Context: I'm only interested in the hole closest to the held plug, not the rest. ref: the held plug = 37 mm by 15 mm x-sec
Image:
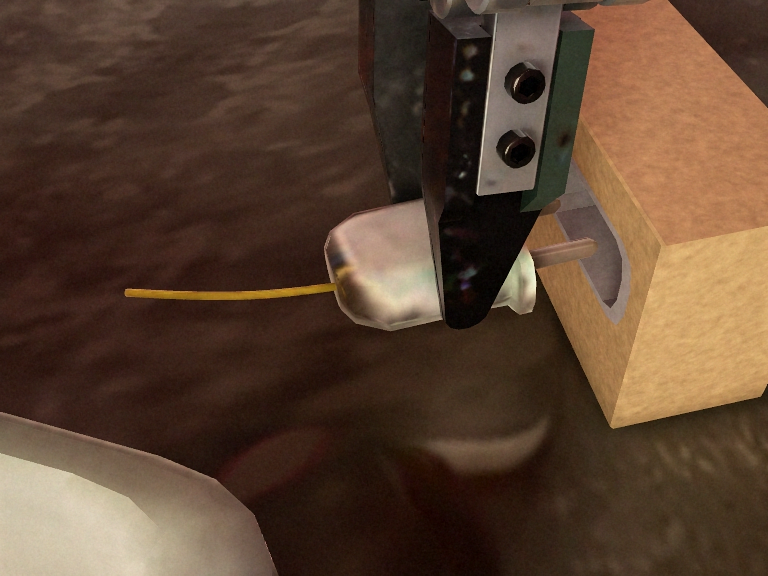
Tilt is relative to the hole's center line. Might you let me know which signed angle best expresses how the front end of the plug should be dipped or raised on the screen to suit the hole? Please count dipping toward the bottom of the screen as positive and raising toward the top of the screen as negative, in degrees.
+1.7°

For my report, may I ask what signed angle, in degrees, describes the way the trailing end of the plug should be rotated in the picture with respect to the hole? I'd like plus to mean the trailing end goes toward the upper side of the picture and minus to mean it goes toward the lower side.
+1.7°

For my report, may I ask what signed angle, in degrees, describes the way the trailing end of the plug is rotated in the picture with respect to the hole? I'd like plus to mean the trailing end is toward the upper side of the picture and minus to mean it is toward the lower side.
-1.7°

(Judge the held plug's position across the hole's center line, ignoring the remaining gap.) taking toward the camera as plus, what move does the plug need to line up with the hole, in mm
-14.4 mm

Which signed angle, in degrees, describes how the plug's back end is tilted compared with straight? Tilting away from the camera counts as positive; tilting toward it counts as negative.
-3.0°

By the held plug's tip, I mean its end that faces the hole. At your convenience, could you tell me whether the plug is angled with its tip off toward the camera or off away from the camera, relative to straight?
Away

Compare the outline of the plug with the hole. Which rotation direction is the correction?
Clockwise
